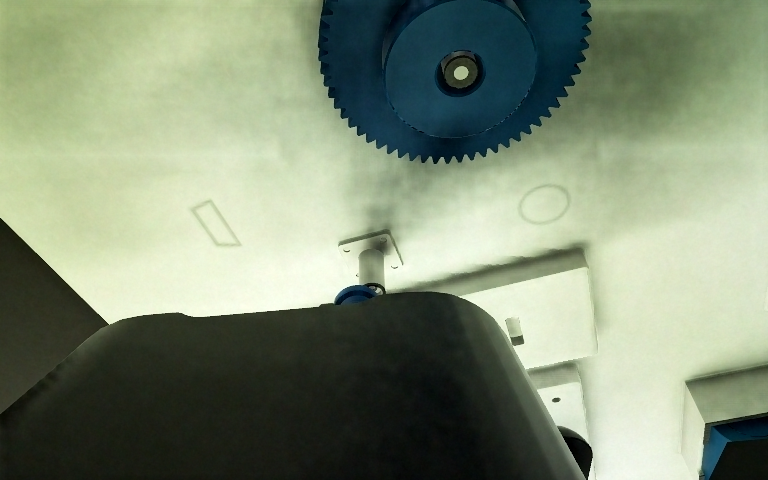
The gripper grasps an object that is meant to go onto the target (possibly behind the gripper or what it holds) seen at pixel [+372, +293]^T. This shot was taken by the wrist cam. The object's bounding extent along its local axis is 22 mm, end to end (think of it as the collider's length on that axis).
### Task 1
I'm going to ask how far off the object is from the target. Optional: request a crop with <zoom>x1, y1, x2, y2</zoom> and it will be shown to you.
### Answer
<zoom>300, 260, 400, 360</zoom>
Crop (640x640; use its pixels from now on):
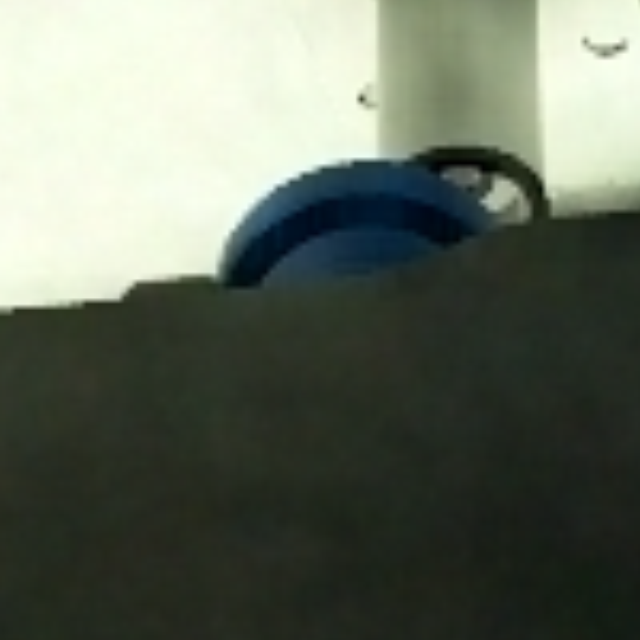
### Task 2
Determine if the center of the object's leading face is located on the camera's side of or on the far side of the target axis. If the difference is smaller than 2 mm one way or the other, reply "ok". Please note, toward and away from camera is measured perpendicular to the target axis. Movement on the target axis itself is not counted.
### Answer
ok
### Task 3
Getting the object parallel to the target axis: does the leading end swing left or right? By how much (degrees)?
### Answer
1° left
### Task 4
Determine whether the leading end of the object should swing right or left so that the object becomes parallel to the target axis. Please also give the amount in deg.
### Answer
1° left
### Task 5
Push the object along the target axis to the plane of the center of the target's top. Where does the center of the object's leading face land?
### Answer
(369, 217)
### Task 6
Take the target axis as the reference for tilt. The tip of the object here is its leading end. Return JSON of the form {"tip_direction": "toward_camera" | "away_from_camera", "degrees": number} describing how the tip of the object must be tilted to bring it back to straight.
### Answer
{"tip_direction": "toward_camera", "degrees": 20}
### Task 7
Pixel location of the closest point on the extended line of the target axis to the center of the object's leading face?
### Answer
(463, 290)
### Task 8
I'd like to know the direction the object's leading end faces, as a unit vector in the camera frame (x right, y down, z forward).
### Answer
[-0.03, -0.38, 0.92]
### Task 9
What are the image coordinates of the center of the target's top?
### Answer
(461, 213)
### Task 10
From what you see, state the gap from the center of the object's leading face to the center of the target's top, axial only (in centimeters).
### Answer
0.49
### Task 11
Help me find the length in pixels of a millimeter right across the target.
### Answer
20.8
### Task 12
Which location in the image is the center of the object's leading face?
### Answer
(369, 294)
